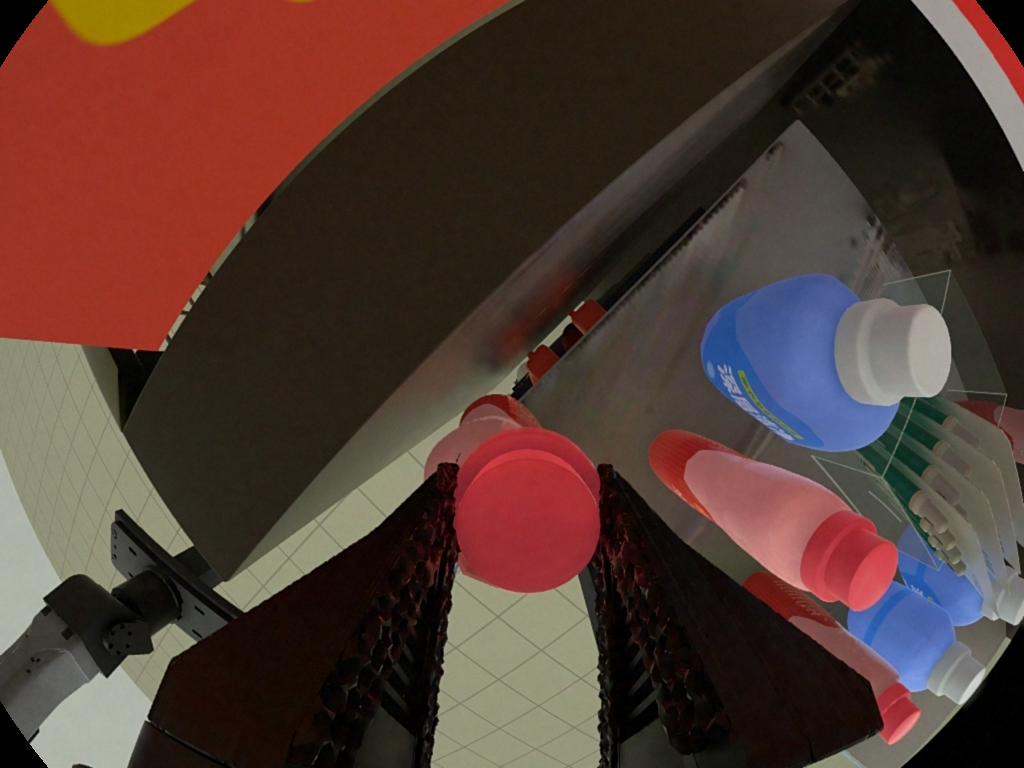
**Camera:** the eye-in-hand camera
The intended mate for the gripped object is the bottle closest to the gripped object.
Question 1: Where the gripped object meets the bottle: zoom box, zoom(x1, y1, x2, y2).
zoom(320, 200, 740, 620)
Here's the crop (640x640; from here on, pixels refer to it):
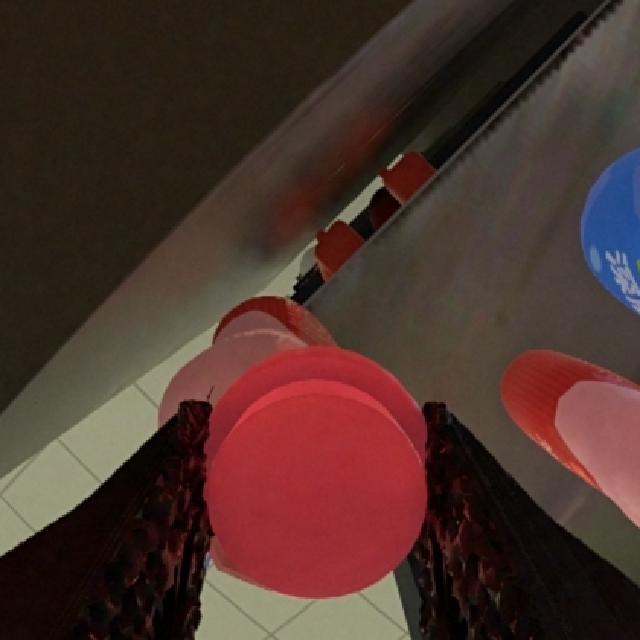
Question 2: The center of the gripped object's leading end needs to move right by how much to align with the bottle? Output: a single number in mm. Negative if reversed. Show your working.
Leading end at (316, 455), bottle at (272, 524)
Gap along the axis ≈ 13.2 mm
Pushed straight on, it lands at (315, 433)
Its miss has a component of 37.6 px right
Scale that way ≈ 5.3 px/mm
Offset = 37.6 / 5.3 = 7.1 mm
Answer: -7.1
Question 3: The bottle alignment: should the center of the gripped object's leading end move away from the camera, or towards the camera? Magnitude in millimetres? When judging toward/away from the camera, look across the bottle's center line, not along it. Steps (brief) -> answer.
Leading end at (316, 455), bottle at (272, 524)
Gap along the axis ≈ 13.2 mm
Pushed straight on, it lands at (315, 433)
Its miss has a component of 94.0 px towards the camera
Scale that way ≈ 4.89 px/mm
Offset = 94.0 / 4.89 = 19.2 mm
Answer: away, 19.2 mm
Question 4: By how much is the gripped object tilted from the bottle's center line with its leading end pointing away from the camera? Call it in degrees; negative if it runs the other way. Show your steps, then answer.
If it were straight, the gripped object would be seen about 18° from end-on
It's seen about 13° from end-on
Its back end leans 18 - 13 = 5° towards the camera, so its leading end points away from the camera
Answer: +5
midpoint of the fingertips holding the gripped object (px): (317, 434)
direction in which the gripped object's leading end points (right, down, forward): [0.03, 0.05, 1.00]
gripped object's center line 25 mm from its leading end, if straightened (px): (319, 514)
